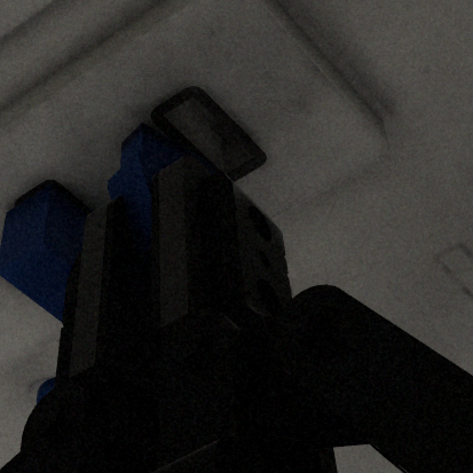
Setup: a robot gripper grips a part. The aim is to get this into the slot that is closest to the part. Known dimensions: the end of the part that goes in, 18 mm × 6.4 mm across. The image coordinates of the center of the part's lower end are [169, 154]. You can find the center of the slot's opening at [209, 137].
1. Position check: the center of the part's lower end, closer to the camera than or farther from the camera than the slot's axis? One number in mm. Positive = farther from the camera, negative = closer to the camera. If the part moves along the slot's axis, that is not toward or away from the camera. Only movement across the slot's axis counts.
3.7
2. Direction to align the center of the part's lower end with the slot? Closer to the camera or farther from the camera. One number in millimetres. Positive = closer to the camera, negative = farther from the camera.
3.7
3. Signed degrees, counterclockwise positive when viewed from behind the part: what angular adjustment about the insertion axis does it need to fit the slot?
-13.5
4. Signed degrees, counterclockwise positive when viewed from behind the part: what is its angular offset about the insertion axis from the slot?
+13.5
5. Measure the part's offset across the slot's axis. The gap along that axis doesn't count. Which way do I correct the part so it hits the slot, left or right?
right
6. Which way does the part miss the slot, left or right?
left
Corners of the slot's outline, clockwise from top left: [161, 115], [193, 95], [256, 158], [224, 176]
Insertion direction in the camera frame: [-0.03, -0.59, 0.81]
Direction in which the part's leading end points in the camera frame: [-0.03, -0.59, 0.80]
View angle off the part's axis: 41.0°
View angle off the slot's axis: 39.8°
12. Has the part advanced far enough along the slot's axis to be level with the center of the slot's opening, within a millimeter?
Yes
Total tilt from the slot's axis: 0.5°
